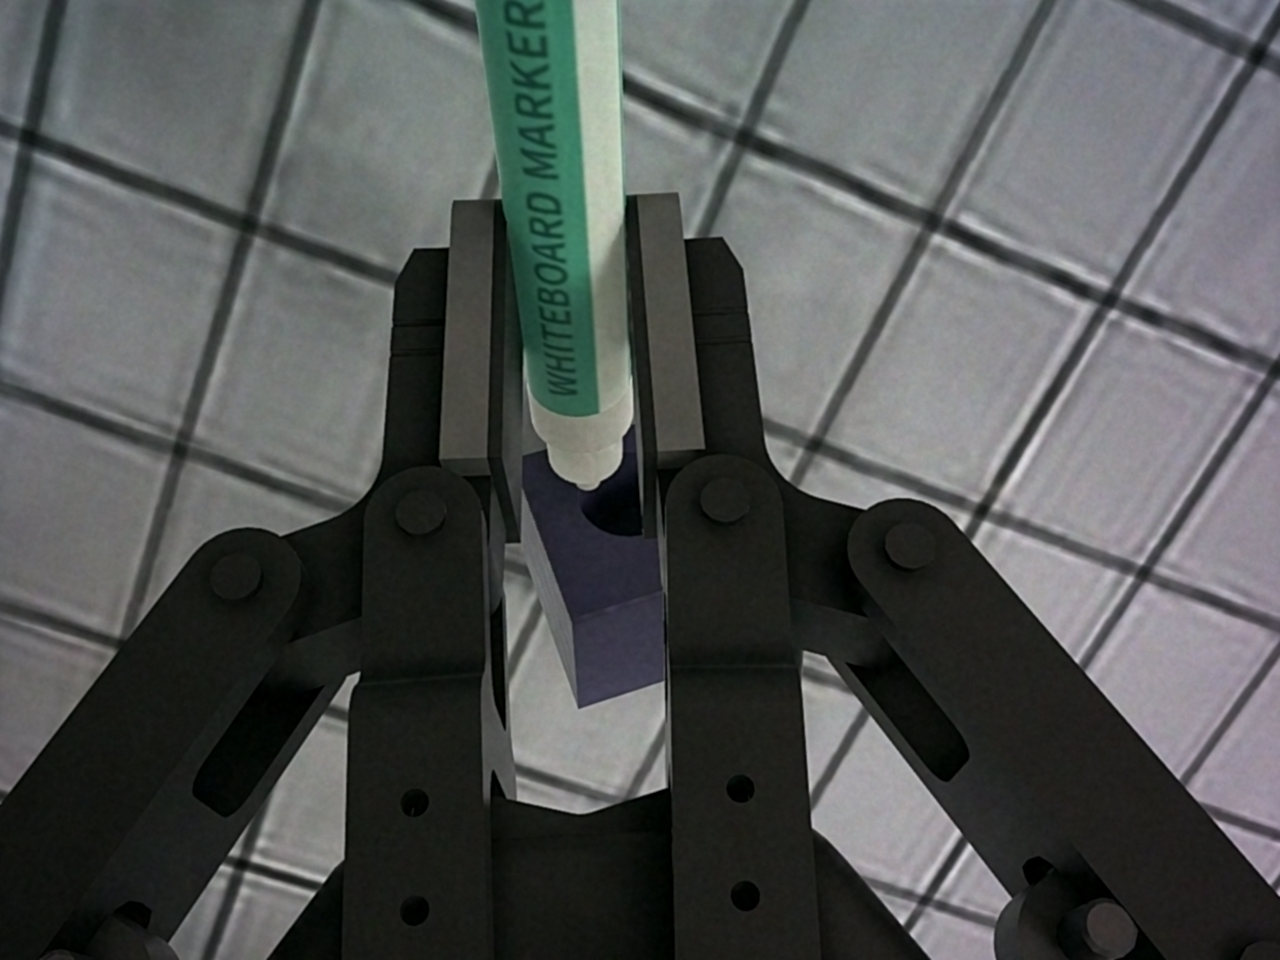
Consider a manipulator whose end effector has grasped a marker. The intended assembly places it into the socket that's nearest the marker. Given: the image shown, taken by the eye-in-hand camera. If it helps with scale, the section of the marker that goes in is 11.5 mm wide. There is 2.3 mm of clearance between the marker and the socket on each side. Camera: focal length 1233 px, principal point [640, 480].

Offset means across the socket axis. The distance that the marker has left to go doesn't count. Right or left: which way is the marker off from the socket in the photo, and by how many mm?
Left, 6.3 mm
